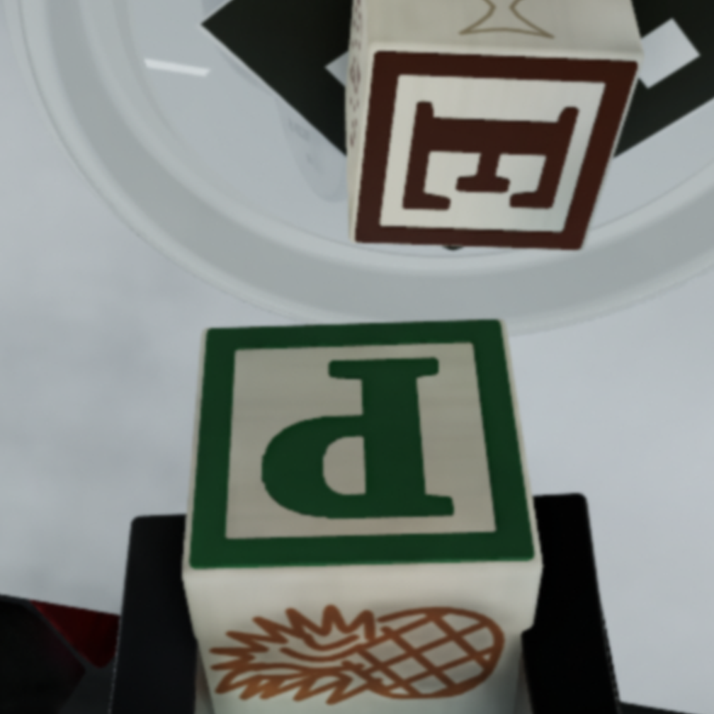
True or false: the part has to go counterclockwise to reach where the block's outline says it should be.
False.
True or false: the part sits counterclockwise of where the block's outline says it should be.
True.
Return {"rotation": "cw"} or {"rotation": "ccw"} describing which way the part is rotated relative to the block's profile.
{"rotation": "ccw"}
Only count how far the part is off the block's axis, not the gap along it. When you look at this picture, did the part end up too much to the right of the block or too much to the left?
left
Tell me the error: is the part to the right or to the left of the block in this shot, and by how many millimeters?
To the left, 16.3 millimeters
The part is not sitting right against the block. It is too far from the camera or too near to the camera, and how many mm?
Too far from the camera, by 6.1 mm.
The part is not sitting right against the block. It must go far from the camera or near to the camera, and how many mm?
Near to the camera, by 6.1 mm.
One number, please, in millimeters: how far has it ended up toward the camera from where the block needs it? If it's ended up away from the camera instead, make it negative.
-6.1 mm
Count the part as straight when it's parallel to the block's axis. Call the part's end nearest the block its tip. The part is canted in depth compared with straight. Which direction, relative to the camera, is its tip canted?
Away from the camera
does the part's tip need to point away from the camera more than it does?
no
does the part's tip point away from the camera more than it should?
yes
